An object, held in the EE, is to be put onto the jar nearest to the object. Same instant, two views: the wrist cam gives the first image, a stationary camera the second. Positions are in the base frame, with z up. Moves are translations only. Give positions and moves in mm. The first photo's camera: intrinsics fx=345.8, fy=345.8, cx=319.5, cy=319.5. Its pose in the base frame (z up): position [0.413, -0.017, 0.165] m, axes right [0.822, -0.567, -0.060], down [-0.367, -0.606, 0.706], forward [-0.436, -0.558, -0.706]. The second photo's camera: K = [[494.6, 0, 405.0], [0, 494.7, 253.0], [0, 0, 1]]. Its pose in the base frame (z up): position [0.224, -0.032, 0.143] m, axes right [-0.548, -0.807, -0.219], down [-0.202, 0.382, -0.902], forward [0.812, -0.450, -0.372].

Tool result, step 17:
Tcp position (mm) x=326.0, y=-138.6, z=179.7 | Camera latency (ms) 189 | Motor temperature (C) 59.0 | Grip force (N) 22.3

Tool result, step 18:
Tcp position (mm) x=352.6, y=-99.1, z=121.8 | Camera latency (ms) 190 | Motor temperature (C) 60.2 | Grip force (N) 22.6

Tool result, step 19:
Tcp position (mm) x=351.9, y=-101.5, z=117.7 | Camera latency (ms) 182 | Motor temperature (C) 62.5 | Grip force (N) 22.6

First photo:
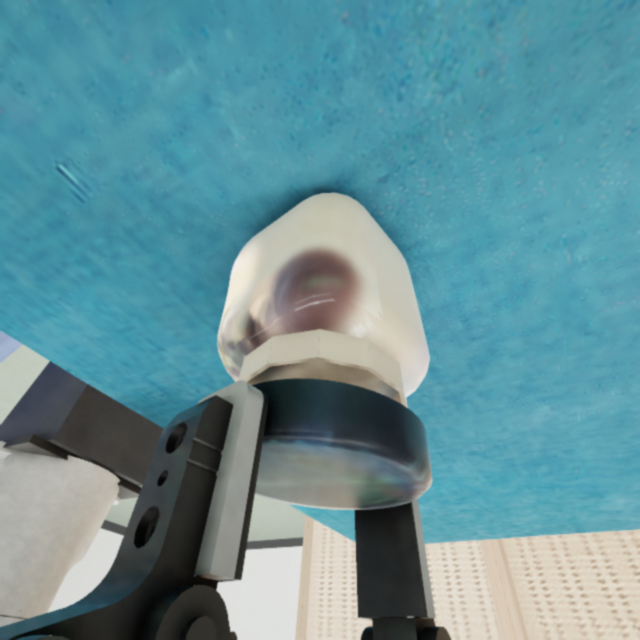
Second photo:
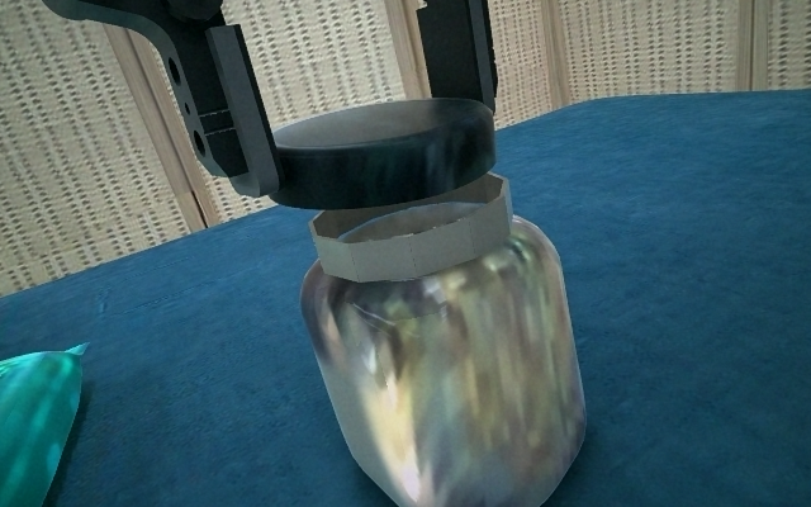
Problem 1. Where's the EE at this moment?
x=351.9, y=-101.5, z=117.7
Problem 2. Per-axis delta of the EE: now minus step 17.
x=25.9, y=37.1, z=-62.0
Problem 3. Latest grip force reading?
22.6 N
